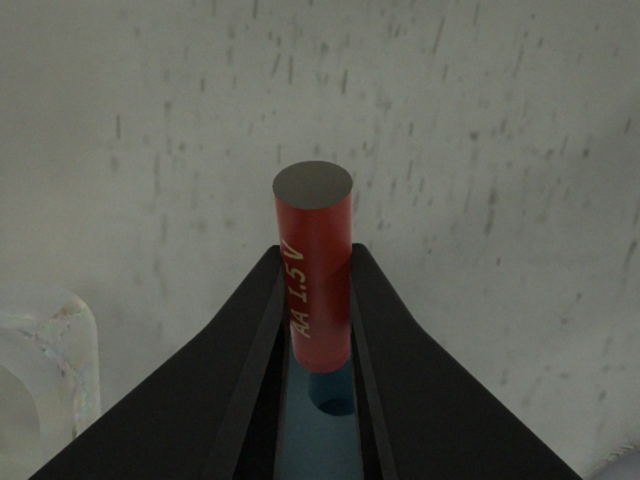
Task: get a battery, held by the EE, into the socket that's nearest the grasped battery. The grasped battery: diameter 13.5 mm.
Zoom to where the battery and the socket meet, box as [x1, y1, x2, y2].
[150, 130, 500, 480]
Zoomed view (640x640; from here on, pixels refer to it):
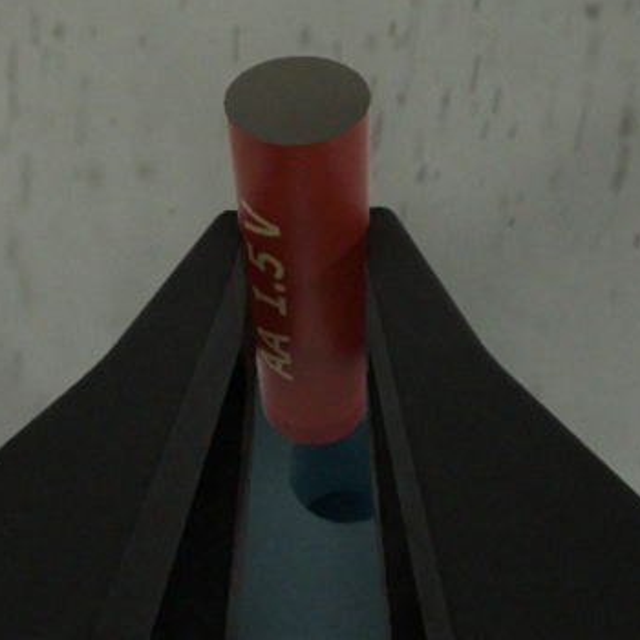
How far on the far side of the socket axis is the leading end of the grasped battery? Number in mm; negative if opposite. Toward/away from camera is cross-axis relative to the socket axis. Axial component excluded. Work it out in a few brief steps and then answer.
Leading end at (315, 403), socket at (345, 467)
Gap along the axis ≈ 22.8 mm
Pushed straight in, it lands at (319, 488)
Its miss has a component of 20.4 px nearer to the camera
Scale that way ≈ 6.2 px/mm
Offset = 20.4 / 6.2 = 3.3 mm
So: -3.3
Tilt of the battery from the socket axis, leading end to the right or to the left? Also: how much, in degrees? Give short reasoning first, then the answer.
Leading end at (315, 403)
30 mm back along its center line: (305, 243)
If it were straight, that would be at (307, 248)
The difference has a component of 2.0 px to the left
At about 9.38 px/mm, that's 2.0 / 9.38 = 0.2 mm
Its tail end leans asin(0.2 / 30) = 0° that way
So: 0 degrees
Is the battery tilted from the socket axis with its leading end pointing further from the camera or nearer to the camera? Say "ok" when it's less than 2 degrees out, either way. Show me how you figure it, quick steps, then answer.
Leading end at (315, 403)
30 mm back along its center line: (305, 243)
If it were straight, that would be at (307, 248)
The difference has a component of 4.8 px further from the camera
At about 6.94 px/mm, that's 4.8 / 6.94 = 0.7 mm
Its tail end leans asin(0.7 / 30) = 1° that way, so its leading end points nearer to the camera
So: ok
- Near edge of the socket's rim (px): (347, 523)
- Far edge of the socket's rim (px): (343, 416)
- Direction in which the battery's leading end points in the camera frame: [0.04, 0.73, 0.69]
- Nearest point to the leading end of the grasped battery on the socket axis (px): (345, 381)
